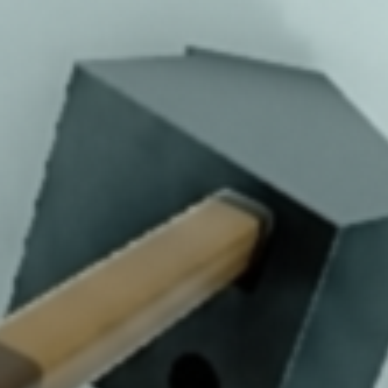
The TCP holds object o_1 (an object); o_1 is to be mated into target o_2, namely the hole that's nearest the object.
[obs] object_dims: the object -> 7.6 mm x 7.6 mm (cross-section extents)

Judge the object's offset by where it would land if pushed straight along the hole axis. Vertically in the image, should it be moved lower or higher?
Lower
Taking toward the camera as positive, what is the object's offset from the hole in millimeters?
2 mm
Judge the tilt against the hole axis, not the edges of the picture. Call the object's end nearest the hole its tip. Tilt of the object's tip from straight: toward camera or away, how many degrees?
Away, 13°
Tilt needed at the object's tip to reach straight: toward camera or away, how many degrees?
Toward, 13°
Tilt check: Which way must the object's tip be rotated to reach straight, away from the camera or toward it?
The tip must be rotated 13° toward the camera.
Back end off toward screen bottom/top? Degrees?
Toward screen bottom, 10°
